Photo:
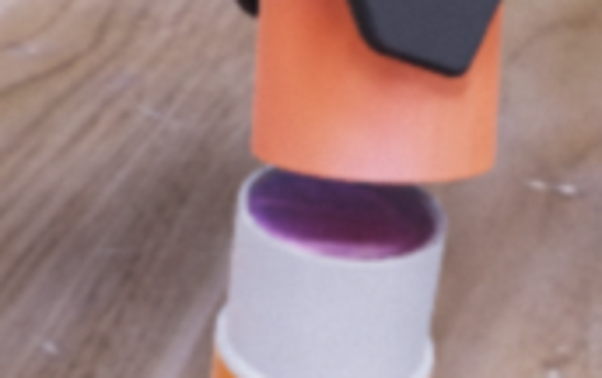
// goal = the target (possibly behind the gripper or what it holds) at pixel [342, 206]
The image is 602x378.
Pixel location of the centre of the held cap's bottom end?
(371, 154)
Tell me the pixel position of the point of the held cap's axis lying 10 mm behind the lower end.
(375, 67)
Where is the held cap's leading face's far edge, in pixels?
(376, 131)
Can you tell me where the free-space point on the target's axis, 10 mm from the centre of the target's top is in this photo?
(352, 131)
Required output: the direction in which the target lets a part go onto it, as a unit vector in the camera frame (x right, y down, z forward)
[-0.05, 0.89, 0.44]
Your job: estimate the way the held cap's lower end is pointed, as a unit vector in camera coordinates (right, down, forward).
[-0.02, 0.98, 0.18]
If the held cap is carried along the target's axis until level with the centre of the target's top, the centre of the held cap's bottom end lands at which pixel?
(361, 223)
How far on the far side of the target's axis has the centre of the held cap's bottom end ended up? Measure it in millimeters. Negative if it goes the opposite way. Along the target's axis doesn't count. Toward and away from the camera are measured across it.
-3
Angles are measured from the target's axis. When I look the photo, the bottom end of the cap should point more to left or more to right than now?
left
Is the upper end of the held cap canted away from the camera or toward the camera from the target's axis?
Away
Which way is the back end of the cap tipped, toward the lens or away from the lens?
Away from the lens
